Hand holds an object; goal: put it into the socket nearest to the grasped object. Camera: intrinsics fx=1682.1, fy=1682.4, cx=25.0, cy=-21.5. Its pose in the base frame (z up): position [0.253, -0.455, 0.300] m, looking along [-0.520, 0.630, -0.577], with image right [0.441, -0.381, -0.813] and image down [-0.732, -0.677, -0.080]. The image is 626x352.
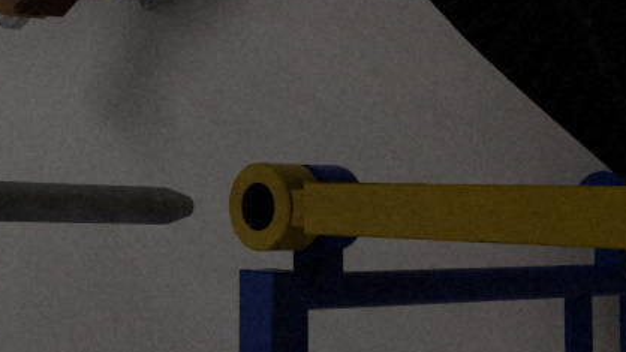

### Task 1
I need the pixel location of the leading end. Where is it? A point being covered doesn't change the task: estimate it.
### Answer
(186, 206)
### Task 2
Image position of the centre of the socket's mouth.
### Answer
(257, 206)
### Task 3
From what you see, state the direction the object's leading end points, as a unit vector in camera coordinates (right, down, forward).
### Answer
[0.80, 0.10, 0.60]
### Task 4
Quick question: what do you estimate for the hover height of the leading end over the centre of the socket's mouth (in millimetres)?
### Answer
6 mm
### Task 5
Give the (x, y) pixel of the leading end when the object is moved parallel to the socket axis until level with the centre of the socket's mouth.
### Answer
(215, 206)
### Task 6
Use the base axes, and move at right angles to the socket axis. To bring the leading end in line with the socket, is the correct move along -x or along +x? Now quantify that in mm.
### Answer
+x, 7 mm
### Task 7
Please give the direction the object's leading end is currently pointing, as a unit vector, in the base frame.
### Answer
[-0.03, 0.01, -1.00]
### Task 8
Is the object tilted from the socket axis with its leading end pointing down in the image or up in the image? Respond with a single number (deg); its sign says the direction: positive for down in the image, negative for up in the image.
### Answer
+1.0
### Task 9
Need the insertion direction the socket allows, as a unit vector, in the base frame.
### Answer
[0.00, 0.00, -1.00]
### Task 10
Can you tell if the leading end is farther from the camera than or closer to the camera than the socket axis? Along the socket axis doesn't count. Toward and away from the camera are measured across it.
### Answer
farther
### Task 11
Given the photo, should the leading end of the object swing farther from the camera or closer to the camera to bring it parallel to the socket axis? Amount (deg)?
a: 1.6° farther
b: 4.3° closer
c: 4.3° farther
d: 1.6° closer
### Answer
d
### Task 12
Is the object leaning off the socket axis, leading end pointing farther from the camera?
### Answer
yes
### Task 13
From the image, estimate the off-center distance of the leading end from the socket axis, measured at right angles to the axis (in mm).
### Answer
10 mm
